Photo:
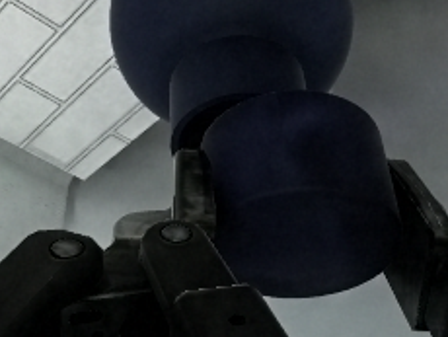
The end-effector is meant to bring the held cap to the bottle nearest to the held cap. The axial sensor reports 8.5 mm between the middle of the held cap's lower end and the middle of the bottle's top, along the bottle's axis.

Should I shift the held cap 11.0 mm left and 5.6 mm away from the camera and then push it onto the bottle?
Yes. It's already straight, so go ahead.

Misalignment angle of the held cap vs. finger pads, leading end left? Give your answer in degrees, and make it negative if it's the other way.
0

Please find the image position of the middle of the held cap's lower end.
x=289, y=150

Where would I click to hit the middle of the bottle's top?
x=242, y=145

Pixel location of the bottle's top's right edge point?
x=316, y=136

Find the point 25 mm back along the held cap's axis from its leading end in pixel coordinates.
x=299, y=240

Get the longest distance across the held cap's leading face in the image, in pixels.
182 px

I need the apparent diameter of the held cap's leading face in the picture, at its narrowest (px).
115 px

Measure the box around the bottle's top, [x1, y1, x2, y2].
[171, 93, 315, 189]

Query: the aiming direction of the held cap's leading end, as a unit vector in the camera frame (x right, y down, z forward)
[0.02, -0.72, 0.69]

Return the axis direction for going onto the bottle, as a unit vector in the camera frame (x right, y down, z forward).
[-0.01, -0.70, 0.71]

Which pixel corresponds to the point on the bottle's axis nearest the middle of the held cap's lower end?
x=245, y=171

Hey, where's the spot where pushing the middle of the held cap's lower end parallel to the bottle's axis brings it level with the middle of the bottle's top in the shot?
x=284, y=124

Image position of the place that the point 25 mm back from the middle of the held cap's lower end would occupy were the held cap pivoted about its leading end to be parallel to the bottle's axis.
x=303, y=239

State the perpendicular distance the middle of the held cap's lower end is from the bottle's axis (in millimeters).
12.3 mm
